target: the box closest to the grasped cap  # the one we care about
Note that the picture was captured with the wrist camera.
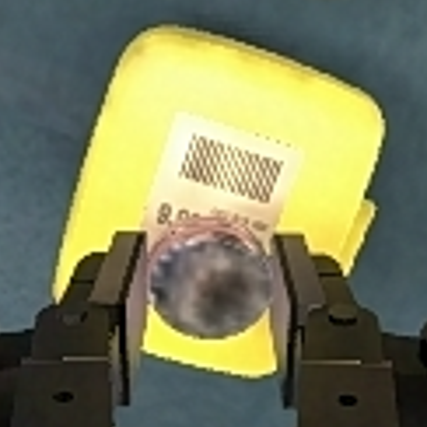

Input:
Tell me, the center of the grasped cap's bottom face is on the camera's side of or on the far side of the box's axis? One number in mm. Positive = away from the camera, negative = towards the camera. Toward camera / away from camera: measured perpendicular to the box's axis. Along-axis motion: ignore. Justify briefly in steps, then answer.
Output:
Leading end at [208, 271], box at [213, 227]
Gap along the axis ≈ 23.3 mm
Pushed straight on, it lands at [207, 231]
Its miss has a component of 4.4 px away from the camera
Scale that way ≈ 3.6 px/mm
Offset = 4.4 / 3.6 = 1.2 mm
So: +1.2

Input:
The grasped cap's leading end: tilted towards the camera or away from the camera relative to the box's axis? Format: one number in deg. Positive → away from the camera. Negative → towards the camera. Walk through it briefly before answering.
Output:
Leading end at [208, 271]
10 mm back along its center line: [207, 294]
If it were straight, that would be at [208, 291]
The difference has a component of 2.9 px away from the camera
At about 4.12 px/mm, that's 2.9 / 4.12 = 0.7 mm
Its rear end leans asin(0.7 / 10) = 4° that way, so its leading end points towards the camera
So: -4

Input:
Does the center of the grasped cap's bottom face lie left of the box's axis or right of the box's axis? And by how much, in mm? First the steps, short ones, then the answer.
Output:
Leading end at [208, 271], box at [213, 227]
Gap along the axis ≈ 23.3 mm
Pushed straight on, it lands at [207, 231]
Its miss has a component of 5.2 px left
Scale that way ≈ 3.91 px/mm
Offset = 5.2 / 3.91 = 1.3 mm
So: Left, 1.3 mm
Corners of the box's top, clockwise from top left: [144, 56], [371, 131], [271, 369], [66, 311]
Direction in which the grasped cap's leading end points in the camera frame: [0.03, -0.30, 0.95]
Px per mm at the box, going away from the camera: 3.6
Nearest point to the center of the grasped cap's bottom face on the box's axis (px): [214, 266]
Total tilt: 4 degrees
